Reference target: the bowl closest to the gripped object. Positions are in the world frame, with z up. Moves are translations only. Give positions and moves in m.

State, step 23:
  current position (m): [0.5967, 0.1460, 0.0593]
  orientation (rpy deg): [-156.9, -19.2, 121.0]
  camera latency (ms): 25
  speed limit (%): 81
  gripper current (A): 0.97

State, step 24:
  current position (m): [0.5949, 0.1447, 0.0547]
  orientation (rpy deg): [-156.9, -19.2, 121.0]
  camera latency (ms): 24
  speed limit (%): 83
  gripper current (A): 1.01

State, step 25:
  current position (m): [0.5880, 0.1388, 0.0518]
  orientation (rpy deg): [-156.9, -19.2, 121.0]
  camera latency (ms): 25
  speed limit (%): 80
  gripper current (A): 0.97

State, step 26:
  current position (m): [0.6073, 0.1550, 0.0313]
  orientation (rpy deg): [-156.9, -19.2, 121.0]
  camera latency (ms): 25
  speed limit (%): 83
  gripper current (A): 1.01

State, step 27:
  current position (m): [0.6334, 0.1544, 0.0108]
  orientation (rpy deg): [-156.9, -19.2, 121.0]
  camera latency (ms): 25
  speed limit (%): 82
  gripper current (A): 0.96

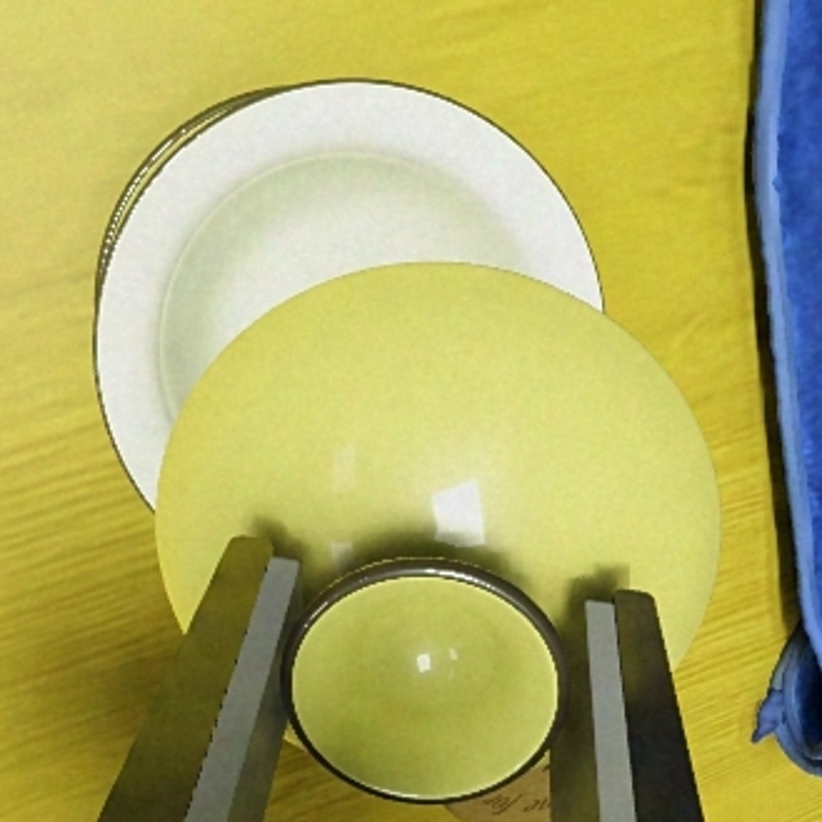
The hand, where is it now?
[0.6334, 0.1544, 0.0108]
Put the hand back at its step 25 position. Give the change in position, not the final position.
[-0.0454, -0.0156, 0.0410]
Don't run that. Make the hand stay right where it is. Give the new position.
[0.6334, 0.1544, 0.0108]
